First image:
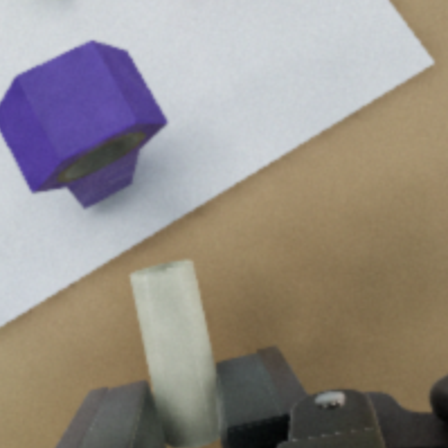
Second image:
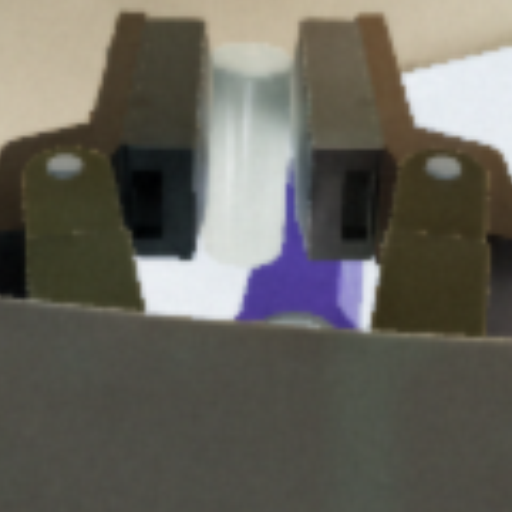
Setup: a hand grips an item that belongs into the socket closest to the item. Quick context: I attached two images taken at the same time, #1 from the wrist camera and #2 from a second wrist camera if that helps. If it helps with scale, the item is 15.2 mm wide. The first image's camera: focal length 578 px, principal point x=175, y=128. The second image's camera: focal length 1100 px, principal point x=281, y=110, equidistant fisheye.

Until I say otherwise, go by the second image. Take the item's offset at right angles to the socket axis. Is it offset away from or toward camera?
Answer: Toward
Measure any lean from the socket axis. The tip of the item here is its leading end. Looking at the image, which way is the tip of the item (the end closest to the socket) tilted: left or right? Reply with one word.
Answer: left
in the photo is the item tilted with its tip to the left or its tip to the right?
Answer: left
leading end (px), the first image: x=161, y=267
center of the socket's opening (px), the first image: x=102, y=157
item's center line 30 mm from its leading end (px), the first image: x=188, y=396
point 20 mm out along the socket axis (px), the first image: x=140, y=227
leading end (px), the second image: x=241, y=245
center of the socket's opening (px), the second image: x=280, y=352
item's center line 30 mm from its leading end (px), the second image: x=248, y=102
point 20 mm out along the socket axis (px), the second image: x=255, y=281
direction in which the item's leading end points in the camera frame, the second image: [-0.06, 0.90, 0.43]
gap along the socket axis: 30.8 mm
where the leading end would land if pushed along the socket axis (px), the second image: x=280, y=359
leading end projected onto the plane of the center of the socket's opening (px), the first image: x=100, y=156
